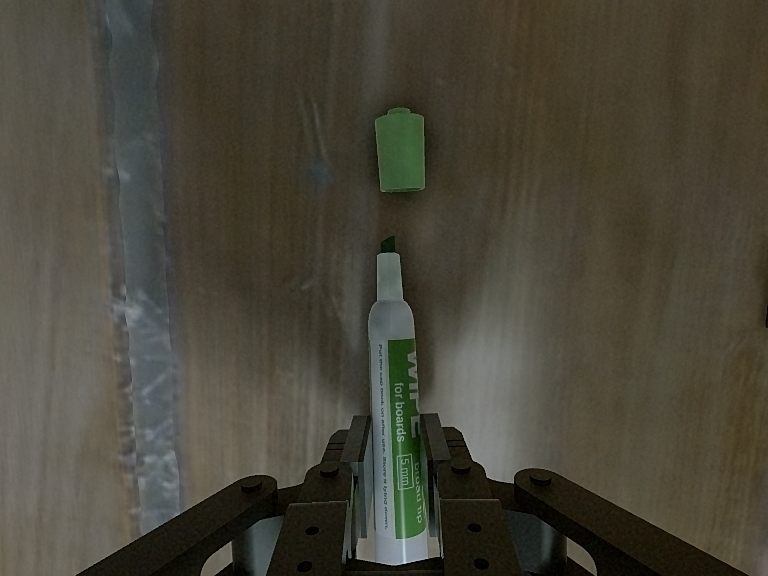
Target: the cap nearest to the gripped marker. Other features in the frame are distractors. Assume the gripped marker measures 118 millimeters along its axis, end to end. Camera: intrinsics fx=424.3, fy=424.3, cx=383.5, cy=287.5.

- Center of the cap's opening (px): (402, 189)
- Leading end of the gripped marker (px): (389, 235)
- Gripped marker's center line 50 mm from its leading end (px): (396, 377)
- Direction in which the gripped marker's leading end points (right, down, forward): [-0.04, -1.00, 0.06]
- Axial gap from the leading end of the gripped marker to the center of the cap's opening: 15.8 mm
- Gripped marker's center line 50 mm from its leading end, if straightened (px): (397, 371)
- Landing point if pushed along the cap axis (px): (387, 190)
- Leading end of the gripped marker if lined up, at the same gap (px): (404, 234)

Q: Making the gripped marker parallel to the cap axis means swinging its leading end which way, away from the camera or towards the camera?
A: Towards

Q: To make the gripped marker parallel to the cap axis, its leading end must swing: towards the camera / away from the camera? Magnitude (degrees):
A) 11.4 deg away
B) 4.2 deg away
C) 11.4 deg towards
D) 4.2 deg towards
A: C

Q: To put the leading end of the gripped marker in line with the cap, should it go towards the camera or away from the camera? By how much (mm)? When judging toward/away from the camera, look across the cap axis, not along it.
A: Hard to tell from this view: probably between 8.0 mm towards and 9.0 mm away. I'd look again from closer, or from another side.
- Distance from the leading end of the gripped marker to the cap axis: 5.9 mm
